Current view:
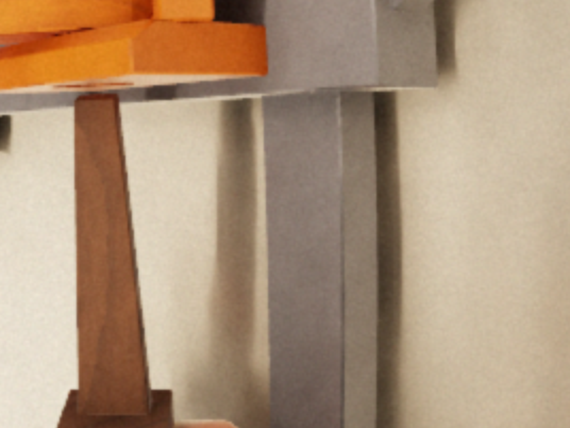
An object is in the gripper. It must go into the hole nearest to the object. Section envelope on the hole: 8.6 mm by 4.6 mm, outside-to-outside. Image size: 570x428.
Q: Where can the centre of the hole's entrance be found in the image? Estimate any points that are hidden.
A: (92, 84)
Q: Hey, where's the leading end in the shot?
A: (96, 96)
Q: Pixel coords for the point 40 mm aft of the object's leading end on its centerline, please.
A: (115, 409)
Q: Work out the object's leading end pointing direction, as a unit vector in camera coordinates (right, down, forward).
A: [-0.06, -0.97, -0.25]
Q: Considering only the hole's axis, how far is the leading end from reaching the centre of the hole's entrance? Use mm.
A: 2 mm
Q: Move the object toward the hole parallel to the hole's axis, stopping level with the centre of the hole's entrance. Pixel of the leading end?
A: (95, 83)
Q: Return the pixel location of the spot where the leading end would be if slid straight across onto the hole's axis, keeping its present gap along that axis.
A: (93, 97)
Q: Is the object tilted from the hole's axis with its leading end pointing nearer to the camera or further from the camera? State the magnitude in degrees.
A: nearer, 9°
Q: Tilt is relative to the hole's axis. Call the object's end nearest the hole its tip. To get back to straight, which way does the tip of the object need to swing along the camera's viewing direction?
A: Away from the camera
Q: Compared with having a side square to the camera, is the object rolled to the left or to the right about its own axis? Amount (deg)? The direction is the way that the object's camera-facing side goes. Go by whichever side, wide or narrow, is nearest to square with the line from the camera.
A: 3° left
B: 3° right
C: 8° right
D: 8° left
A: D
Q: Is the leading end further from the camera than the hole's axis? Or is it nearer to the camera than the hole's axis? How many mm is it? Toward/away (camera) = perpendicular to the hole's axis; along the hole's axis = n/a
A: Unclear from this view: probably between 19 mm nearer and 4 mm further. A closer look or another angle would help.
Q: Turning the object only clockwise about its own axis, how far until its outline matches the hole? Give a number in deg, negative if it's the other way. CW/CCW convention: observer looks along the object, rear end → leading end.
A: +7
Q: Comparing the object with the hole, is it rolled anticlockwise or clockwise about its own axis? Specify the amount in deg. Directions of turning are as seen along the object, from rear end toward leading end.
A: anticlockwise, 7°
